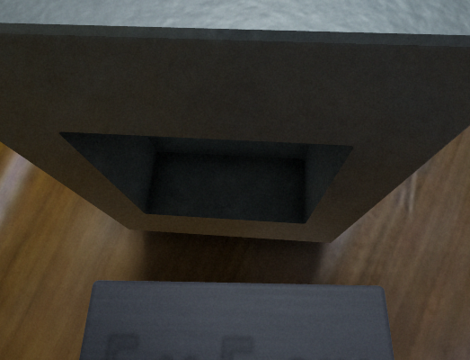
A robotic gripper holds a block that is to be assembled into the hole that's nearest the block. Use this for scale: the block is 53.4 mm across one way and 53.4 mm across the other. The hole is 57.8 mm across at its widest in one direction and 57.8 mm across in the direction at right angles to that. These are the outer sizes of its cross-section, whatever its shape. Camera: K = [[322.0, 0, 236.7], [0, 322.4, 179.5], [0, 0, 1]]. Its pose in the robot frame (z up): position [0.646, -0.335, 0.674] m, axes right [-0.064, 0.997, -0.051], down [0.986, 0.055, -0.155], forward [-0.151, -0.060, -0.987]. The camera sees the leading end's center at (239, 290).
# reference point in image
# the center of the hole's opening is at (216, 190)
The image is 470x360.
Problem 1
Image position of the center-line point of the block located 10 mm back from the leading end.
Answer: (238, 333)
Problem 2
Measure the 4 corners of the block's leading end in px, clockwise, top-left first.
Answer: (91, 279), (385, 285), (320, 297), (161, 293)
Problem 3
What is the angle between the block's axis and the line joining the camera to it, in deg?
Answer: 87
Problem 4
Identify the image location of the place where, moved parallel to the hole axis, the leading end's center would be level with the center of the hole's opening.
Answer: (245, 198)
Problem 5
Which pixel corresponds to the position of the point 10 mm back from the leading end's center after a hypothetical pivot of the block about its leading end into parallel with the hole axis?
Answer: (236, 333)
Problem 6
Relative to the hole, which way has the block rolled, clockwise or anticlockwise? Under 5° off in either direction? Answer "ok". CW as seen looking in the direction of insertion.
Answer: ok
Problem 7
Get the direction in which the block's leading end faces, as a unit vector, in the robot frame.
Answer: [-0.97, -0.05, -0.23]
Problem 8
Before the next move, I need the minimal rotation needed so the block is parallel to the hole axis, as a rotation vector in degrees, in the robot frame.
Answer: [1, 0, -3]
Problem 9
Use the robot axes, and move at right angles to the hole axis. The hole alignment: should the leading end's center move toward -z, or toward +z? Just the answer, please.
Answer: +z
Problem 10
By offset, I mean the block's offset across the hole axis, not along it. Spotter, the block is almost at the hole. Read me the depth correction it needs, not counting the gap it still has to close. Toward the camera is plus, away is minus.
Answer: +4.4 mm
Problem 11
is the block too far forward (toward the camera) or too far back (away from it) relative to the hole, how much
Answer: too far back, 4.4 mm
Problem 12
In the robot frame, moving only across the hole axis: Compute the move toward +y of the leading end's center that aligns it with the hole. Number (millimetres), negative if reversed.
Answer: -8.1
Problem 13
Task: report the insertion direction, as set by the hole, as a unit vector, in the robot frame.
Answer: [-0.97, 0.00, -0.23]
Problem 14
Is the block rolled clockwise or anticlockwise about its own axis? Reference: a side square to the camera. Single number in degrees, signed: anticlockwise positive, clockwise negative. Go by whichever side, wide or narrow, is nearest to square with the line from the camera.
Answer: 1
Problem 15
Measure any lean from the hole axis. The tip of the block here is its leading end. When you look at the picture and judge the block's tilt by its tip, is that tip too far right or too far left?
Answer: The tip is too far left.
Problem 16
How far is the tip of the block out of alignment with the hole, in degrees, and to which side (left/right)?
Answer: 3 degrees, left
